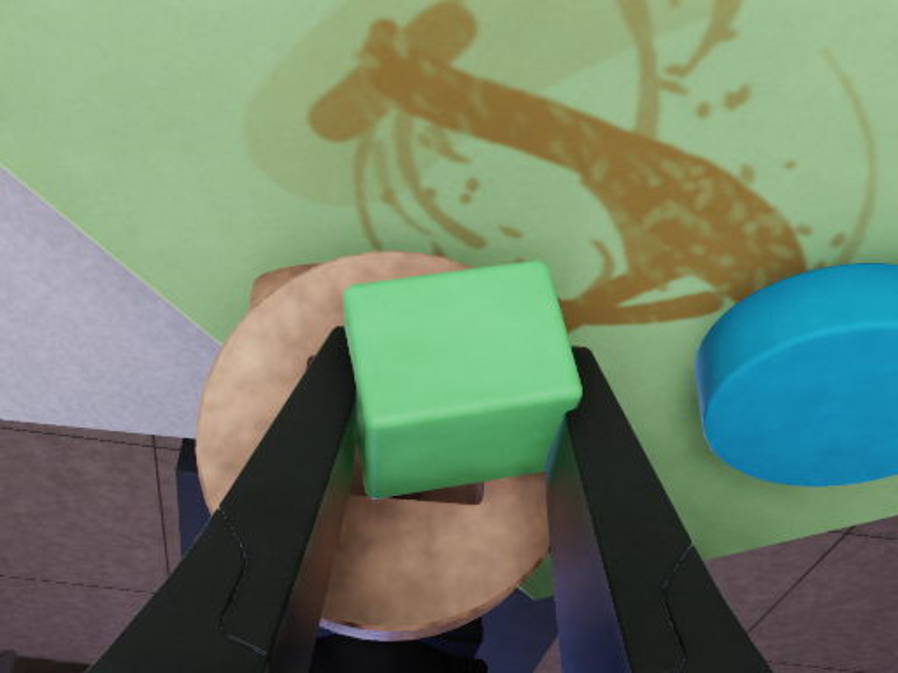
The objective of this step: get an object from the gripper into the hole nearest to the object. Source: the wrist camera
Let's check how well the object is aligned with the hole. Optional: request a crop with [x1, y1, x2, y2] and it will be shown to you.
[170, 120, 700, 650]
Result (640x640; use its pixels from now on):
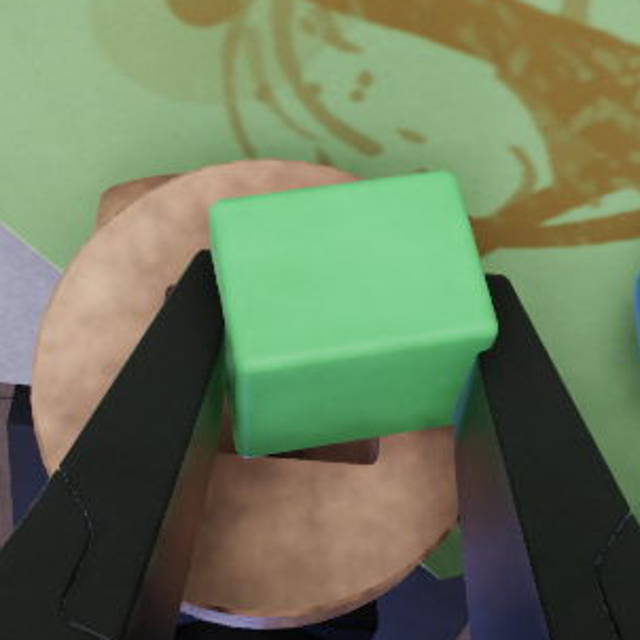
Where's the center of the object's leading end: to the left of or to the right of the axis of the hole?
Right
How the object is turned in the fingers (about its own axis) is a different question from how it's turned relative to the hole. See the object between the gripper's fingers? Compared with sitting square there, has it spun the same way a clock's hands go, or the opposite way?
It has spun the opposite way to a clock's hands, by 14°.
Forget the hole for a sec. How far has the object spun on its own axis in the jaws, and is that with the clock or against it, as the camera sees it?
14 degrees against the clock
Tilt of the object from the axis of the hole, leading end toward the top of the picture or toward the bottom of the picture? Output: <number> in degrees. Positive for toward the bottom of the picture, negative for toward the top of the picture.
8
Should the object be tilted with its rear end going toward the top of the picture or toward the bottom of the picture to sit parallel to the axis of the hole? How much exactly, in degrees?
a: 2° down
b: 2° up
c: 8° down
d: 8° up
c
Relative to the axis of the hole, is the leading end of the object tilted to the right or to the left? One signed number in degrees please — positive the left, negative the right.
1
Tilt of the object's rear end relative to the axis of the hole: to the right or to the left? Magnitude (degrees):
1° right
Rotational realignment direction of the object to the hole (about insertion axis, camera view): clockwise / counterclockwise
clockwise
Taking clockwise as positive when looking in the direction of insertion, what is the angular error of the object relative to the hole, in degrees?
-15°
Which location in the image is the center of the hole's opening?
[270, 372]
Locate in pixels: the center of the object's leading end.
[334, 366]
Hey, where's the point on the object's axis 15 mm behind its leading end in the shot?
[344, 313]
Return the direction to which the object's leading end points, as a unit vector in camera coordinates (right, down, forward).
[-0.07, 0.47, 0.88]
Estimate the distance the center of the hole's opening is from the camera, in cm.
15.8 cm
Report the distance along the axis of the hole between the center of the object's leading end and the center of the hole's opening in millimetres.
Unclear from nearly end-on: about 0 to 5 mm. A look from the side would help.
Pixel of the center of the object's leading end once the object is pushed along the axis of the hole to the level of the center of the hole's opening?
[333, 371]
